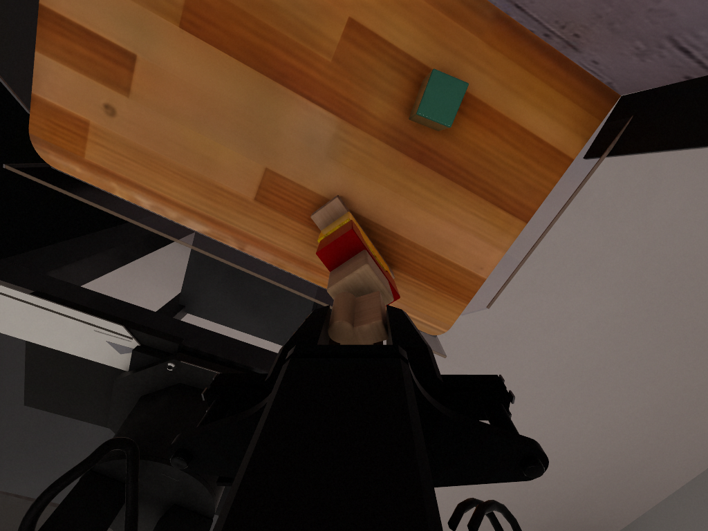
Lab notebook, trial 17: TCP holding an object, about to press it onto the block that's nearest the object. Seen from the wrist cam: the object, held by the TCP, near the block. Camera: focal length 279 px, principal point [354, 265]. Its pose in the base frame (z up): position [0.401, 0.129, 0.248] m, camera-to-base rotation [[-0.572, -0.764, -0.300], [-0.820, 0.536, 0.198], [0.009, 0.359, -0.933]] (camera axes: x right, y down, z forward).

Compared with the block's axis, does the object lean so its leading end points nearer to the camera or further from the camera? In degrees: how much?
4° nearer

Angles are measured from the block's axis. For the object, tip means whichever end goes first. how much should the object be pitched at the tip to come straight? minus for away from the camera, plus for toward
-4°

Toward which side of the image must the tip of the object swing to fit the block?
Left

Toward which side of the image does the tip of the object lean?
Right

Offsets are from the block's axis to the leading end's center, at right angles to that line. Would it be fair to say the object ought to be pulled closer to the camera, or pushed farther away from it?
pulled

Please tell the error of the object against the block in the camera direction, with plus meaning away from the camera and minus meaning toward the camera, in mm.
+2.3 mm

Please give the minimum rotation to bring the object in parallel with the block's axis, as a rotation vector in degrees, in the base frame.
[5, 1, 0]

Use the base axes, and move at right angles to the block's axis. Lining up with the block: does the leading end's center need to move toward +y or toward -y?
-y

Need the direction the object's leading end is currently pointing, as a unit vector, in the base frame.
[0.02, -0.08, -1.00]

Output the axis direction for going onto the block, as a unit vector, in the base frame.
[0.00, 0.00, -1.00]

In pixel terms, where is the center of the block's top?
[360, 296]

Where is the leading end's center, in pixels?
[359, 313]

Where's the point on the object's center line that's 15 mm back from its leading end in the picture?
[358, 330]

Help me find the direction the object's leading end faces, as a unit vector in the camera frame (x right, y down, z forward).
[0.04, -0.42, 0.91]

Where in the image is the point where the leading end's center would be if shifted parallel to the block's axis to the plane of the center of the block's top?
[358, 299]

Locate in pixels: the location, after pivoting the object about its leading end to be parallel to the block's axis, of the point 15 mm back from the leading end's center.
[360, 329]
